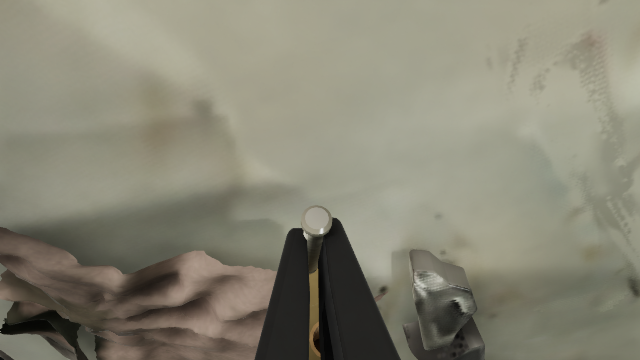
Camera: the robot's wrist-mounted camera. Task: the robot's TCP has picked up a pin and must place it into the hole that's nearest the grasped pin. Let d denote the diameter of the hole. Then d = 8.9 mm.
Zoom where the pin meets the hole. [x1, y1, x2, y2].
[180, 110, 430, 360]
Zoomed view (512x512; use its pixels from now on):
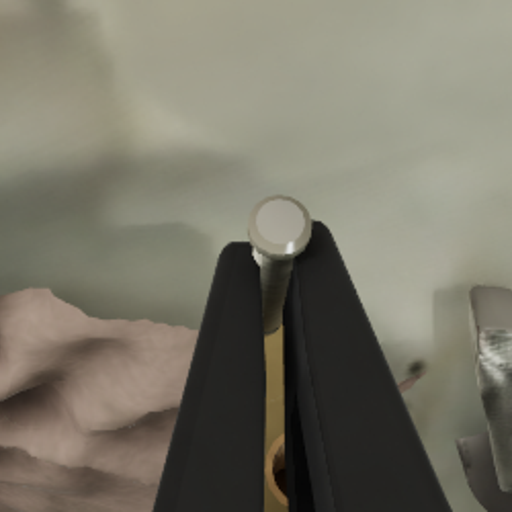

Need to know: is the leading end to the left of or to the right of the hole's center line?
left

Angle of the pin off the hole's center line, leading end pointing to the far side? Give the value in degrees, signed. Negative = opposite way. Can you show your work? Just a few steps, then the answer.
Leading end at (264, 321)
20 mm back along its center line: (274, 260)
If it were straight, that would be at (276, 242)
The difference has a component of 17.9 px to the near side
At about 9.41 px/mm, that's 17.9 / 9.41 = 1.9 mm
Its rear end leans asin(1.9 / 20) = 5° that way, so its leading end points to the far side
Final answer: 5

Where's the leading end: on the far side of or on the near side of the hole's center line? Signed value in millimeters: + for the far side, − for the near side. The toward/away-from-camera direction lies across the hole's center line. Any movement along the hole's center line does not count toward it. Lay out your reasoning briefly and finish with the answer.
Leading end at (264, 321), hole at (306, 468)
Gap along the axis ≈ 24.3 mm
Pushed straight in, it lands at (253, 389)
Its miss has a component of 62.0 px to the far side
Scale that way ≈ 7.45 px/mm
Offset = 62.0 / 7.45 = 8.3 mm
Final answer: 8.3
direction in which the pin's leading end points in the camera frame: [-0.07, 0.47, 0.88]
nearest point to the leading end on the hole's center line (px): (328, 414)
